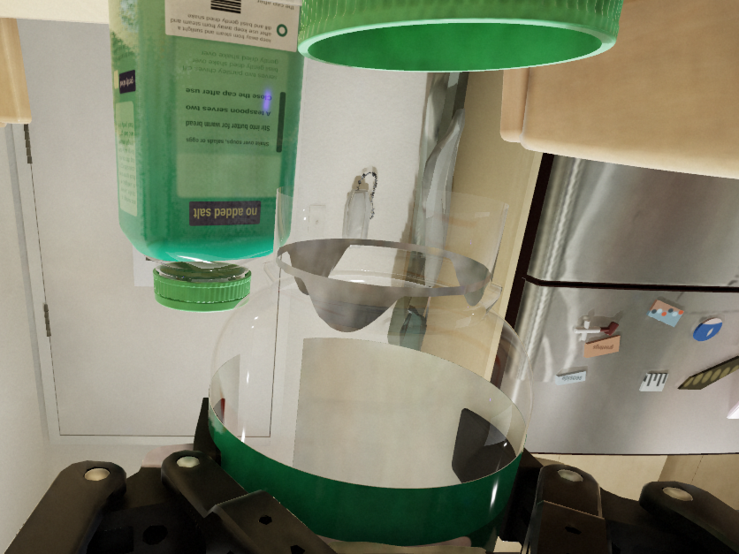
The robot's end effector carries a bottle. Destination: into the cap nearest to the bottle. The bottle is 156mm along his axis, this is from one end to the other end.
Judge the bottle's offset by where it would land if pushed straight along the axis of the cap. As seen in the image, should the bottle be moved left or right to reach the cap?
Right
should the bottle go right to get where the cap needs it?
yes
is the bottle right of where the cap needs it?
no
